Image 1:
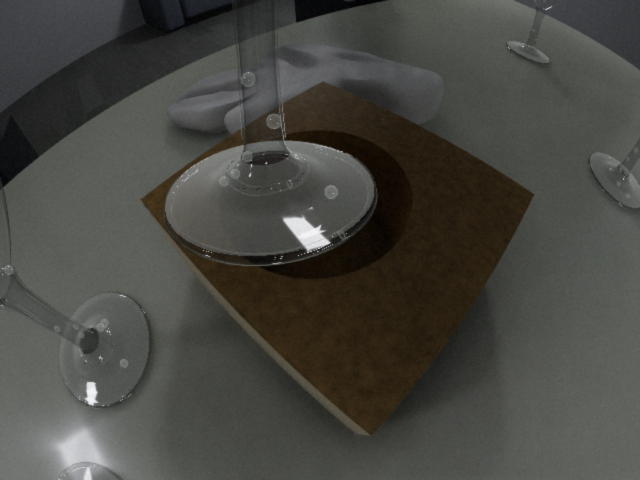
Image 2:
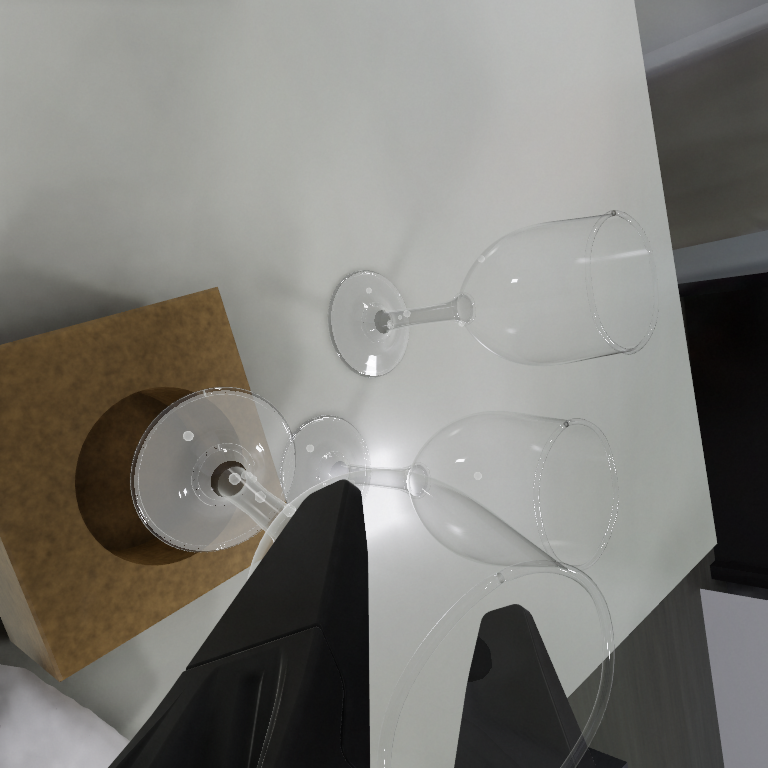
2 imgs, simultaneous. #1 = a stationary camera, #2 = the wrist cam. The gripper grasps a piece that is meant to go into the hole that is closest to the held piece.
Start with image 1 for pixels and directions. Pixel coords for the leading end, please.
(268, 192)
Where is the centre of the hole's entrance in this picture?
(314, 190)
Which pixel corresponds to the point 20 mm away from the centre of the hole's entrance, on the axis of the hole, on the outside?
(310, 136)
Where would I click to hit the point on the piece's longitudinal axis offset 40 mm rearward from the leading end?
(257, 34)
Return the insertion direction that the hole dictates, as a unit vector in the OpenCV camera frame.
[0.04, 0.55, 0.83]
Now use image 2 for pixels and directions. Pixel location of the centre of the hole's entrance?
(167, 475)
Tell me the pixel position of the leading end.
(217, 469)
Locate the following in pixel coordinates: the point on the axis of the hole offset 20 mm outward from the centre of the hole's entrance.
(196, 478)
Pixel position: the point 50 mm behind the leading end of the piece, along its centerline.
(279, 522)
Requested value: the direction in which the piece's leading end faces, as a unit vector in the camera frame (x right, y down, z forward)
[-0.54, -0.18, 0.82]
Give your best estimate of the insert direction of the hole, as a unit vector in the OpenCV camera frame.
[-0.68, 0.04, 0.73]
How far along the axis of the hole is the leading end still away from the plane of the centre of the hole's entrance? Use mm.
8 mm
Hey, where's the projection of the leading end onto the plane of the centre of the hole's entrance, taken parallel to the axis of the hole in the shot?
(205, 468)
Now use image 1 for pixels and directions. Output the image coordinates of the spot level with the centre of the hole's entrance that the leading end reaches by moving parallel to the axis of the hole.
(273, 211)
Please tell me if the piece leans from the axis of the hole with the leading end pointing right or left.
Left
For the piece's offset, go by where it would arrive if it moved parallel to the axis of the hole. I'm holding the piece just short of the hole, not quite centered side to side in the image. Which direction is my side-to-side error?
Leftward.
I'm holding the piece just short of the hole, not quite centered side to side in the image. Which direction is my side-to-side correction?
Rightward.
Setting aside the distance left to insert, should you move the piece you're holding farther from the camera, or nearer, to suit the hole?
Farther
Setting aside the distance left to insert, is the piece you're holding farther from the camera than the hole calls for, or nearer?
Nearer
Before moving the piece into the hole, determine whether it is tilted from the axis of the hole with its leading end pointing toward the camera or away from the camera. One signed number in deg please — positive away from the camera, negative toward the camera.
-15
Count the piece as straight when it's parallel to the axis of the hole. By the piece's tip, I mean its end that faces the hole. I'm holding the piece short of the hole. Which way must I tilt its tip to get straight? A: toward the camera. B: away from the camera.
B
